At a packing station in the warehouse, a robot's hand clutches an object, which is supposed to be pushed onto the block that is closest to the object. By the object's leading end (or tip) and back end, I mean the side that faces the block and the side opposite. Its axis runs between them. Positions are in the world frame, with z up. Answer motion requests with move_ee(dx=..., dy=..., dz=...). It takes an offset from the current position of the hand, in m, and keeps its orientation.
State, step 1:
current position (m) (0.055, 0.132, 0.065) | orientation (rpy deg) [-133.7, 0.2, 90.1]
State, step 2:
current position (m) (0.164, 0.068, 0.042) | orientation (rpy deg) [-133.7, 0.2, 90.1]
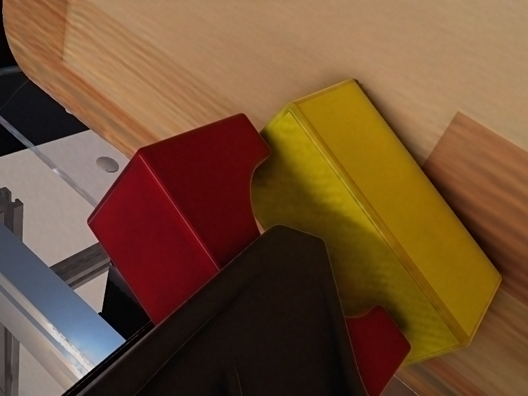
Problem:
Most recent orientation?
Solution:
[-133.7, 0.2, 90.1]
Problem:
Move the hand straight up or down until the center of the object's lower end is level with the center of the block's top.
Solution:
move_ee(dx=0.000, dy=0.000, dz=-0.002)
